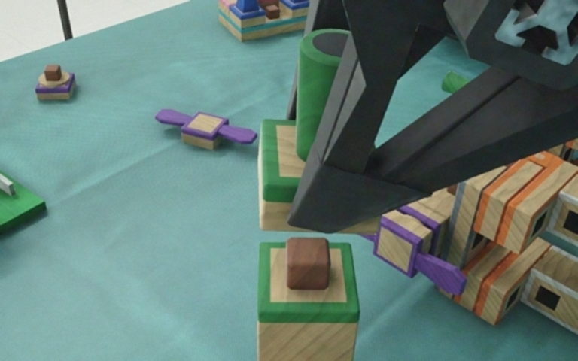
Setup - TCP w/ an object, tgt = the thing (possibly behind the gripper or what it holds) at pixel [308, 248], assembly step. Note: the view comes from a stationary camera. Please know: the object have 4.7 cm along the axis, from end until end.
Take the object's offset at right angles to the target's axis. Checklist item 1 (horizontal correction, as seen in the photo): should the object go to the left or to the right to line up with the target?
Left
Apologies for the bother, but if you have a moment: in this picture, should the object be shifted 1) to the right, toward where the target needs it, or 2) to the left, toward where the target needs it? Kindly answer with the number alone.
2
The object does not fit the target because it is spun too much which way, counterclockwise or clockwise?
counterclockwise
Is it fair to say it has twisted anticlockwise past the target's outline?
Yes
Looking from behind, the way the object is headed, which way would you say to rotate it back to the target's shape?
Clockwise.
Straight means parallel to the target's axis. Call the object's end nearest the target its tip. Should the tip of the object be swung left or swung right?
It should be swung right.
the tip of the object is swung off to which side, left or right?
left
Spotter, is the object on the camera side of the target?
Yes
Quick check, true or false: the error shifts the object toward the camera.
True
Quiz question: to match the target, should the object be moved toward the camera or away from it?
Away from it
